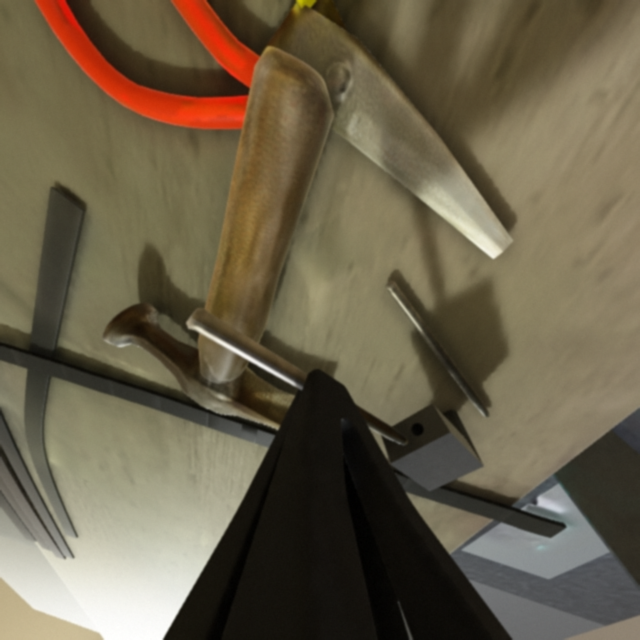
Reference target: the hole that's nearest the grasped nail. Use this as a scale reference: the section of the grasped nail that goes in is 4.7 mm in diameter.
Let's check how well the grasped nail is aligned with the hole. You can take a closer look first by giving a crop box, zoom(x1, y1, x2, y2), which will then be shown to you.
zoom(350, 390, 450, 490)
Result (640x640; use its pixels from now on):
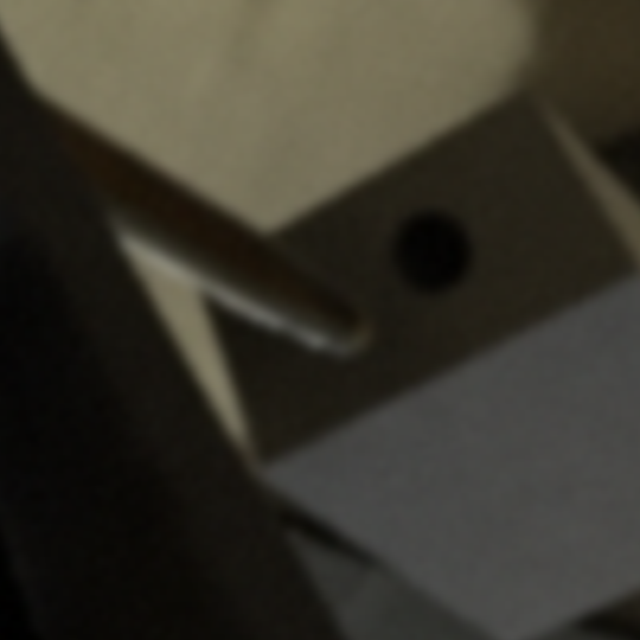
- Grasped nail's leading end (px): (345, 325)
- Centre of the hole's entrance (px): (431, 251)
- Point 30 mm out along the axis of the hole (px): (185, 31)
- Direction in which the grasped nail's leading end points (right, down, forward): [0.66, 0.55, 0.50]
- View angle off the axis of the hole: 33 degrees
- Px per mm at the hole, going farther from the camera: 14.9
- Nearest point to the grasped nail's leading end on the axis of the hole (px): (423, 244)
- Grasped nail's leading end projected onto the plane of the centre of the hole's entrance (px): (352, 331)

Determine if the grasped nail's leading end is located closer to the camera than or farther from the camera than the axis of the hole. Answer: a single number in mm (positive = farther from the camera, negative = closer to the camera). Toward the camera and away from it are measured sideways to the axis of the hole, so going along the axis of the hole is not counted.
+1.1

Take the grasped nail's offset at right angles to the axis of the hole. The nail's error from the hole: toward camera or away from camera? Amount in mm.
Away from camera, 1.1 mm.

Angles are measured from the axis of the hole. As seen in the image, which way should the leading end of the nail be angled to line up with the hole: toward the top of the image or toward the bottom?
bottom

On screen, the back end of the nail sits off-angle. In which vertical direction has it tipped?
Down

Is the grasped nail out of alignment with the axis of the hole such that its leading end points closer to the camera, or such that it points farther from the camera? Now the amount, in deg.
5 degrees farther

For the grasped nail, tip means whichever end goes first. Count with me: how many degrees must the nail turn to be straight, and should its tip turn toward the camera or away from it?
5 degrees, toward the camera.
